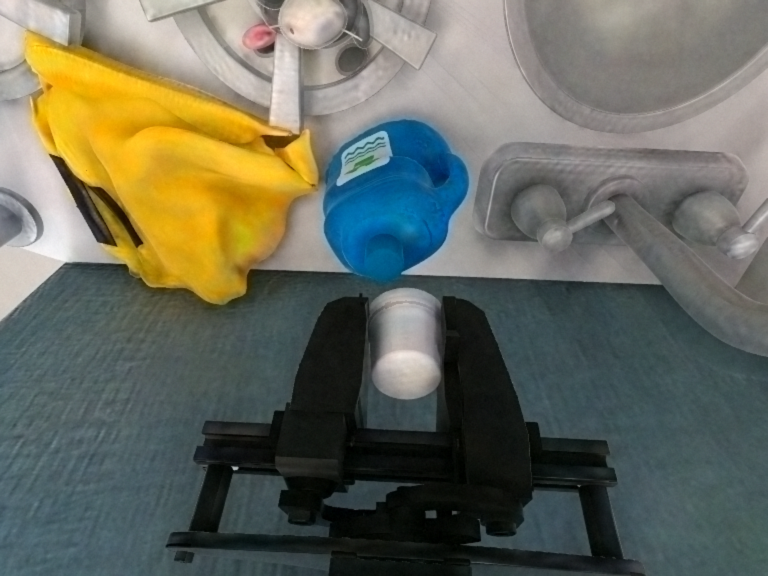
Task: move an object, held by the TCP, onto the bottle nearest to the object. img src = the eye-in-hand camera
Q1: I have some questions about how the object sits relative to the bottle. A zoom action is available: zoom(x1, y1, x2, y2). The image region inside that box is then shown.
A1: zoom(280, 170, 550, 440)
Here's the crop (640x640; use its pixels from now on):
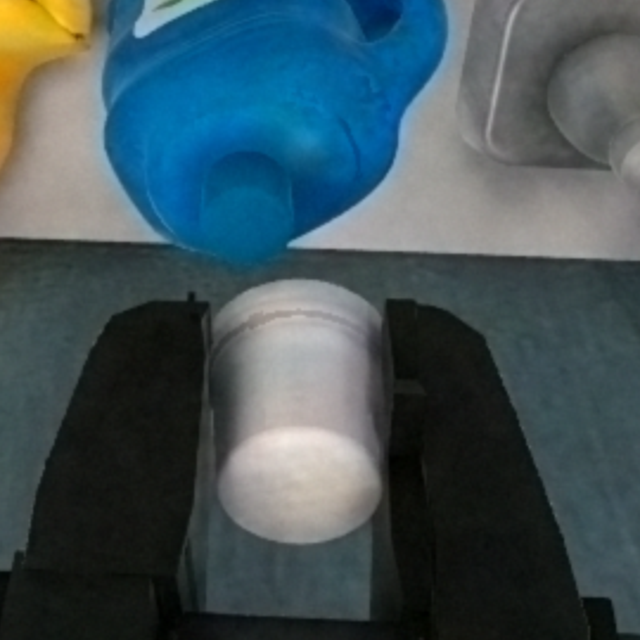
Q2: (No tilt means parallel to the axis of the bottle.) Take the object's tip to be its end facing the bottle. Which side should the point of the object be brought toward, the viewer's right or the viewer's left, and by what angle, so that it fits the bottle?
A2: The viewer's left, 2°
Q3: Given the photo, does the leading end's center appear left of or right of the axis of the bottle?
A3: right
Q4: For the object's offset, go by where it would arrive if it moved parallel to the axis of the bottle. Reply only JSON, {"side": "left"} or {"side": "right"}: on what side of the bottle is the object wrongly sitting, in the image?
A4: {"side": "right"}
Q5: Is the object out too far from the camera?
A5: No
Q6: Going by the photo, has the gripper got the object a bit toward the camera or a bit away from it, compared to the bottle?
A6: A bit toward the camera, 4.2 mm.
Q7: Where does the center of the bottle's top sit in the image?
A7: [246, 228]
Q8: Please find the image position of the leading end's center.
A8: [298, 354]
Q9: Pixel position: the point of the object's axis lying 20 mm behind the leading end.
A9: [299, 465]
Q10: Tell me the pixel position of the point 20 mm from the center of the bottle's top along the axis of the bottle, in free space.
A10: [246, 300]
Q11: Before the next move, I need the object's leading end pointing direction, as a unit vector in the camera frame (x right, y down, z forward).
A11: [0.03, -0.58, 0.81]
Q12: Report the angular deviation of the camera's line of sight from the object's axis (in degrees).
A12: 40 deg
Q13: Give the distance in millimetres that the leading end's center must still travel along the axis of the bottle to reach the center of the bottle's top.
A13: 37.6 mm
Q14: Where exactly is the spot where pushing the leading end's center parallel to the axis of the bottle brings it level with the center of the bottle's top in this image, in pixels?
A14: [289, 205]
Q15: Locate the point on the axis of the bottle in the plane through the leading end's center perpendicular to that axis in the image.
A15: [245, 379]
